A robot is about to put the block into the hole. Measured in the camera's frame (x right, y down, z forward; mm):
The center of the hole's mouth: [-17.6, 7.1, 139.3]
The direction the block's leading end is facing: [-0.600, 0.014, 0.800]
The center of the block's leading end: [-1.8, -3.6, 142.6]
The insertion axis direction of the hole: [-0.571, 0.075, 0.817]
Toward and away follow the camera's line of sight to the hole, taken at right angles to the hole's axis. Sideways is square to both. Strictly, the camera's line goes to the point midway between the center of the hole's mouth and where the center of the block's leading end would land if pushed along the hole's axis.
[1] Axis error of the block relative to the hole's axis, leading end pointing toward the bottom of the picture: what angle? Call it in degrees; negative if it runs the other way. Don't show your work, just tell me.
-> -4
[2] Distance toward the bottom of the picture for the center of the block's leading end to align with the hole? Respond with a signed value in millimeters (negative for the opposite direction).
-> 8.6
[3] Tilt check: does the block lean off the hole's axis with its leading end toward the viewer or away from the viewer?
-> Toward
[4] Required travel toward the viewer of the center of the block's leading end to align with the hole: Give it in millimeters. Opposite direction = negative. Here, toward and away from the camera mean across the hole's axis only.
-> 15.8
